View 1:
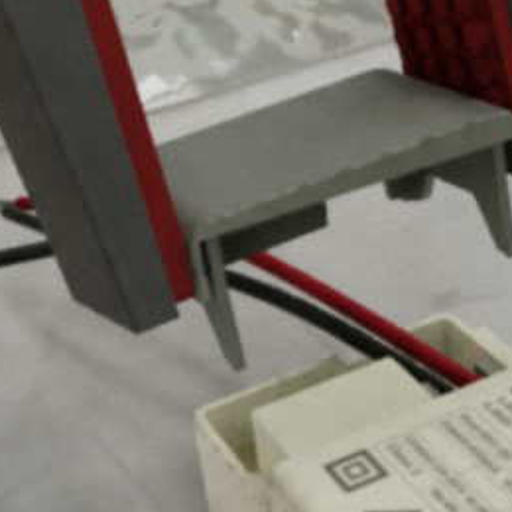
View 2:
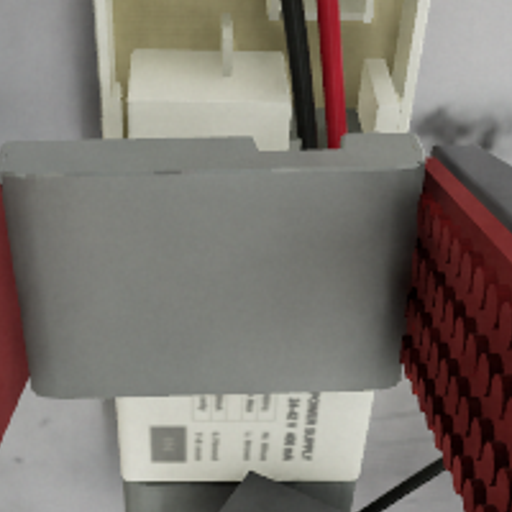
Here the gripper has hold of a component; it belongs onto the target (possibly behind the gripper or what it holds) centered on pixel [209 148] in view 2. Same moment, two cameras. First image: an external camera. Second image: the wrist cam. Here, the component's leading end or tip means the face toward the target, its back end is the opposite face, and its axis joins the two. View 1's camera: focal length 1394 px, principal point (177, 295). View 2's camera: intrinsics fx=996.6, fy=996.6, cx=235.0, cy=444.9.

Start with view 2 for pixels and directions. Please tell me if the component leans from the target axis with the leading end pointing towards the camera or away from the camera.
Away

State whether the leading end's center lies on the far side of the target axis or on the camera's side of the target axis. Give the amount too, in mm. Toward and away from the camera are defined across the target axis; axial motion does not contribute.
Camera's side, 0.4 mm

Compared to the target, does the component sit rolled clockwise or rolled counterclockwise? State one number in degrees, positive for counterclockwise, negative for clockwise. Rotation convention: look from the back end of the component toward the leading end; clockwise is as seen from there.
2.2

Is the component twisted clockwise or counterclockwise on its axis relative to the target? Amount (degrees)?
Counterclockwise, 2.2°
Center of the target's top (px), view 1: (345, 408)
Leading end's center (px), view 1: (331, 279)
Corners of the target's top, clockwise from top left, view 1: (246, 410), (390, 353), (447, 405), (296, 468)
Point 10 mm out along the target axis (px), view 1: (338, 340)
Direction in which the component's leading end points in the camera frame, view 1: [0.20, 0.88, 0.43]
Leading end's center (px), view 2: (212, 226)
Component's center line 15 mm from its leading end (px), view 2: (214, 293)
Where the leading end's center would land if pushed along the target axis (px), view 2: (209, 145)
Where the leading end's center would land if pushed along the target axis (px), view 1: (344, 406)

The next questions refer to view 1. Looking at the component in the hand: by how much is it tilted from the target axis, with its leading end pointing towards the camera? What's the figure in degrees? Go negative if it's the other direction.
6.5

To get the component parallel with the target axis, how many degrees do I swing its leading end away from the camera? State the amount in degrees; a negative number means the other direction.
6.5
